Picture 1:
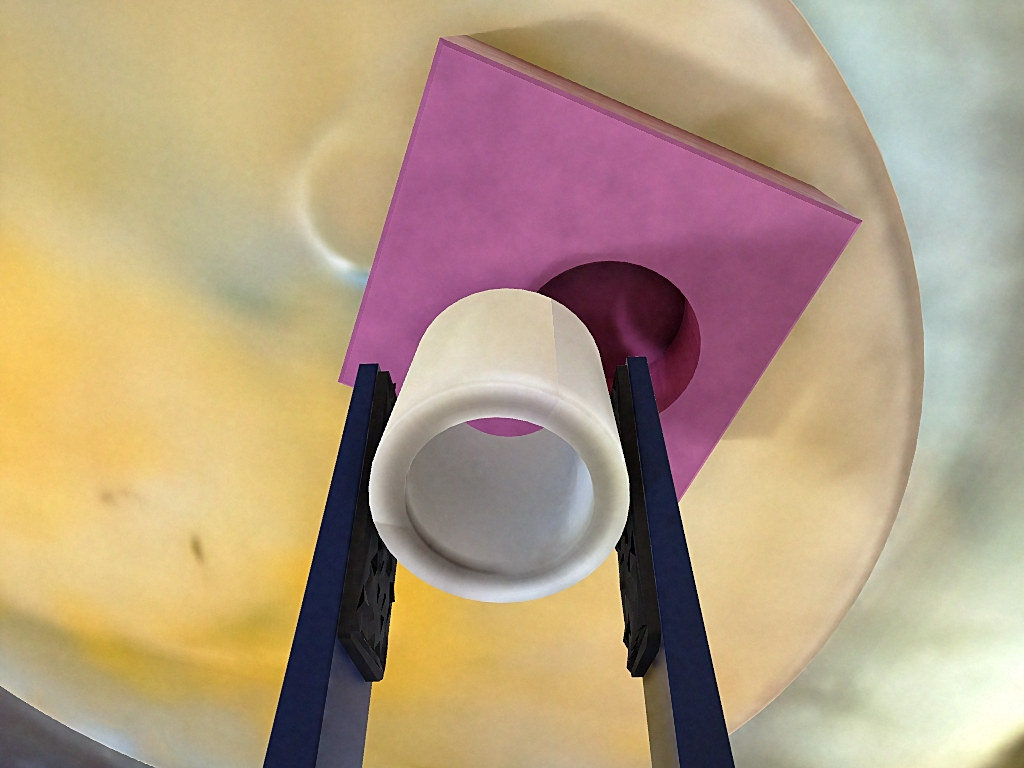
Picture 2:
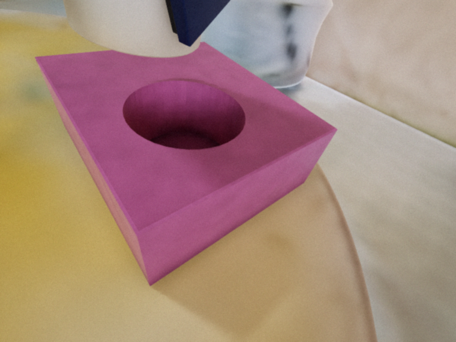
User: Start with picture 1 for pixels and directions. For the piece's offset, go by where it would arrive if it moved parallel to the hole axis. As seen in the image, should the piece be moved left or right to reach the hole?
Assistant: Right
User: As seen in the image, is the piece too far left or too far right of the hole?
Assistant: Too far left
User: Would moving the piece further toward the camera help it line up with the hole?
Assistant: No
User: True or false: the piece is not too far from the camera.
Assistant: True
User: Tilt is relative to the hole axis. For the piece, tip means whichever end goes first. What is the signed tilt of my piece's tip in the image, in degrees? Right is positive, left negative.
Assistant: -4°
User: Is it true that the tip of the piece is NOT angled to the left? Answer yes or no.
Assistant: no
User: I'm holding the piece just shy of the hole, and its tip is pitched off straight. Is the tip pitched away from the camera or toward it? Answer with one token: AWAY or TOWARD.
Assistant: AWAY
